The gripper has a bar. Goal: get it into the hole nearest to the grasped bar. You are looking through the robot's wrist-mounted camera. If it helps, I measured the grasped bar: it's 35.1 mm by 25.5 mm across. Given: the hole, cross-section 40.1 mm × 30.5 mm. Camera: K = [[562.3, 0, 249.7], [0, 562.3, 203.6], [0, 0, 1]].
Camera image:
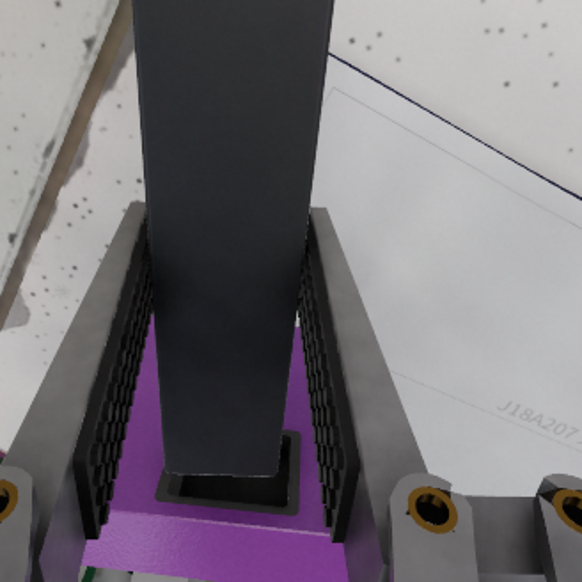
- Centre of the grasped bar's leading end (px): [222, 439]
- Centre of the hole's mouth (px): [232, 463]
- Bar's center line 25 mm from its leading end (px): [224, 389]
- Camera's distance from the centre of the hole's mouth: 21.7 cm
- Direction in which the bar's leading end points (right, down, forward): [-0.04, 0.84, 0.55]

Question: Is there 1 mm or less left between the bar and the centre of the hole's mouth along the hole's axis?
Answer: No
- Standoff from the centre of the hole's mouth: 18.2 mm
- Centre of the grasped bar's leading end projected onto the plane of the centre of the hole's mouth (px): [222, 480]

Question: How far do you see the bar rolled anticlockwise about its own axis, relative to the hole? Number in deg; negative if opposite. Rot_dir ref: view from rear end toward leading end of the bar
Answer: 5.9

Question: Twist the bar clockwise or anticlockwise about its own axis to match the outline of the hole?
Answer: Clockwise

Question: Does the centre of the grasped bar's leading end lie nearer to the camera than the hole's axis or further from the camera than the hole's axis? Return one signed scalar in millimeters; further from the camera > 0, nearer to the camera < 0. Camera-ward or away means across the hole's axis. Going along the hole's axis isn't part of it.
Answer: -7.0

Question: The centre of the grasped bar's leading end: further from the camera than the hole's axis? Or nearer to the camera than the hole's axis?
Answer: Nearer

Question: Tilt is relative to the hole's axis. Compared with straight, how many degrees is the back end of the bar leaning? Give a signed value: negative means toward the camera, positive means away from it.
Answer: -10.4°

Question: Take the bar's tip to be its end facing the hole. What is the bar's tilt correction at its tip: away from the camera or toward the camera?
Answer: The tip needs 10.4° toward the camera.

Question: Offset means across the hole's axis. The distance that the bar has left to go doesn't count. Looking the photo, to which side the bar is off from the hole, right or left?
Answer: Left

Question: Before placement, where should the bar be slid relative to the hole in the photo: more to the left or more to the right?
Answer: It should be slid more to the right.
